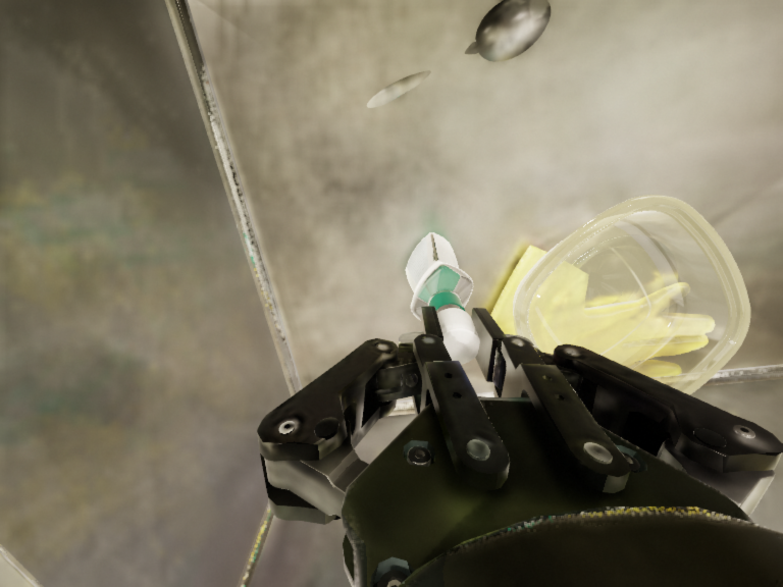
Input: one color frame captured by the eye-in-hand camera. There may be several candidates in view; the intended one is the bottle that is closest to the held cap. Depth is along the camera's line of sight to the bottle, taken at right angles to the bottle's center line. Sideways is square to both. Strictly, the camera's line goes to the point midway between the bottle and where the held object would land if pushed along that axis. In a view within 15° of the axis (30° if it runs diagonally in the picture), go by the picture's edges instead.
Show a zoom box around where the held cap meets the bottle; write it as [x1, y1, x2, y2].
[410, 270, 520, 380]
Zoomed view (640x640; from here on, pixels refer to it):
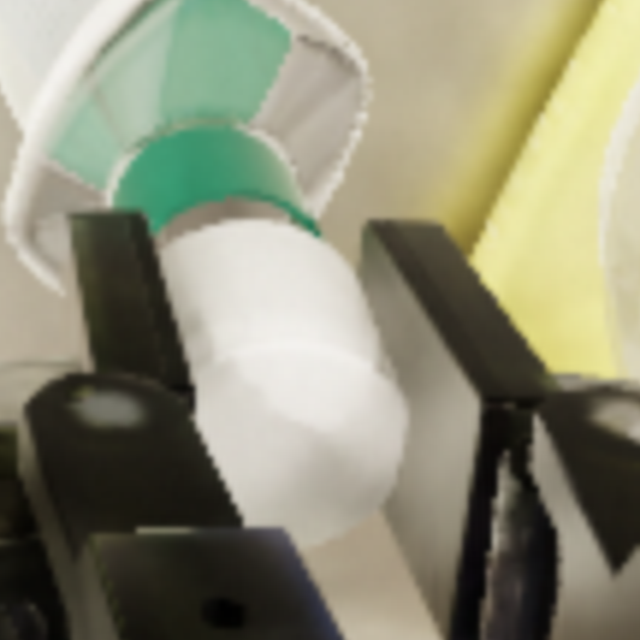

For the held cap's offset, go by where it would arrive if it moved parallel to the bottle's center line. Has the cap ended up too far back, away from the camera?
No

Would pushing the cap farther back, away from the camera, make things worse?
No

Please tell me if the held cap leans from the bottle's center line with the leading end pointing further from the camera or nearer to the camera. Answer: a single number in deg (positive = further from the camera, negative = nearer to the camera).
-6.1

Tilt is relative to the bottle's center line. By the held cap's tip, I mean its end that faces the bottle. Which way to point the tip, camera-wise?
Away from the camera.
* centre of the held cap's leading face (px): (238, 325)
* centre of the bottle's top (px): (229, 282)
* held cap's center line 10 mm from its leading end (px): (258, 391)
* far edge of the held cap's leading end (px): (272, 416)
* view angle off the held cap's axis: 36.7°
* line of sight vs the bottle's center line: 29.2°
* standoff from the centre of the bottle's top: 12.2 mm
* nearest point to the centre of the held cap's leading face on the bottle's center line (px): (251, 343)
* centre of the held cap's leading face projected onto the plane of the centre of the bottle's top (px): (217, 265)
